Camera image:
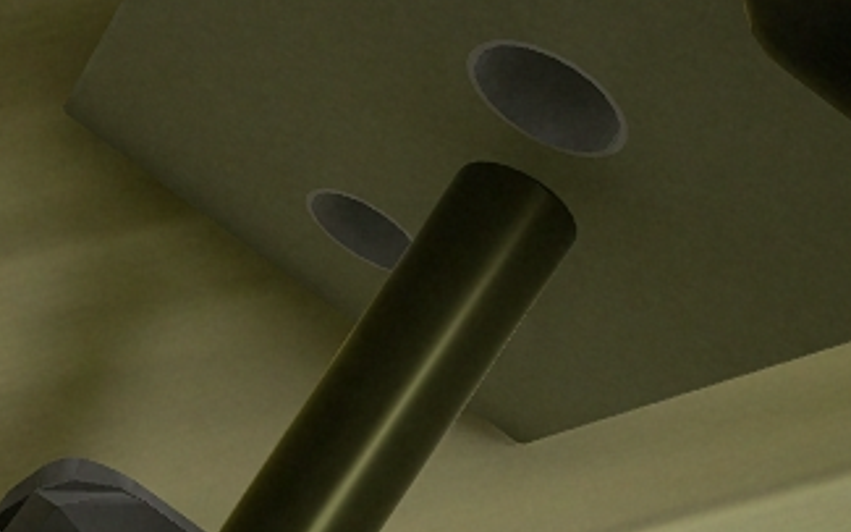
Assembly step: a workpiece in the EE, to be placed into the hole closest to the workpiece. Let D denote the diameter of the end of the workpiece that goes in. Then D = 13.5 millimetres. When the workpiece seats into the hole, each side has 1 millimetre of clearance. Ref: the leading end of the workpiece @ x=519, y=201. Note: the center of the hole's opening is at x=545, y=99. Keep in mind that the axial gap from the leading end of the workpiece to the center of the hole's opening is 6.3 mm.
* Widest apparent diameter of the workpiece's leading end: 137 px
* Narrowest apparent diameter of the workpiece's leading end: 62 px
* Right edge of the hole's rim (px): x=616, y=142
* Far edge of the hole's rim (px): x=525, y=131
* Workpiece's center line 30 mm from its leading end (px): x=364, y=441
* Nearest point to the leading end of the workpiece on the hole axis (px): x=511, y=150
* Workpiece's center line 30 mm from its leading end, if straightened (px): x=360, y=441
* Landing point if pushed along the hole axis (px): x=552, y=152
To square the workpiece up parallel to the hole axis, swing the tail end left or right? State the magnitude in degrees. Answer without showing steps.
Left, 1 degree
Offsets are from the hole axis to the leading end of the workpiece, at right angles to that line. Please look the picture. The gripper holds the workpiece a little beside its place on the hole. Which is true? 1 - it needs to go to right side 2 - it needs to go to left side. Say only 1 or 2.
2
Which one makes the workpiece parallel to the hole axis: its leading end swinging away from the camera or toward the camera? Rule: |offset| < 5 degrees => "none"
none
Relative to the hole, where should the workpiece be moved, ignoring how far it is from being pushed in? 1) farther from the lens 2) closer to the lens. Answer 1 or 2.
2
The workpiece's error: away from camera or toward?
Away from the camera.
